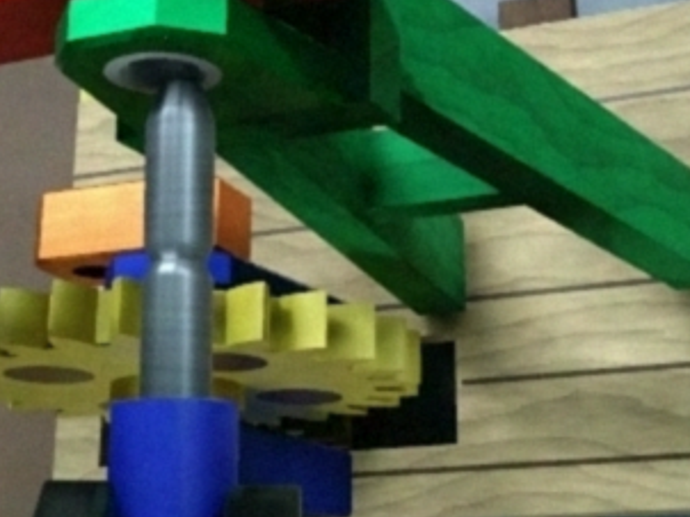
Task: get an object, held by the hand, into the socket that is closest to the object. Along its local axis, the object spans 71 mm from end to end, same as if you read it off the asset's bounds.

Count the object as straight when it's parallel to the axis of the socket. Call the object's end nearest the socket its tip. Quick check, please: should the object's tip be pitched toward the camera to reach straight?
No

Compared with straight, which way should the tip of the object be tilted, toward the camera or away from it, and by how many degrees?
Away from the camera, 6°

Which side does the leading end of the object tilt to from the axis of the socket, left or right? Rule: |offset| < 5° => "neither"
neither

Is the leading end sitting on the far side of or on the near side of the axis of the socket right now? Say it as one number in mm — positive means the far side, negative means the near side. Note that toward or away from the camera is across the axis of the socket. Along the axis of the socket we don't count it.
0

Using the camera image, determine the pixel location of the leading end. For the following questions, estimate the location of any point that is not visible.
(181, 86)

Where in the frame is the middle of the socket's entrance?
(163, 72)

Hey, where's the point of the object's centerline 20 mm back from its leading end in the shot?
(177, 283)

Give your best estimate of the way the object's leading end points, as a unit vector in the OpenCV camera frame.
[0.00, -0.96, 0.29]

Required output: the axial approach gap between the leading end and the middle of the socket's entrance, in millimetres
1 mm

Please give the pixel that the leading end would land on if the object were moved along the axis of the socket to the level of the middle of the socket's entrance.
(181, 74)

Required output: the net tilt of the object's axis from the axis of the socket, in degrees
6°
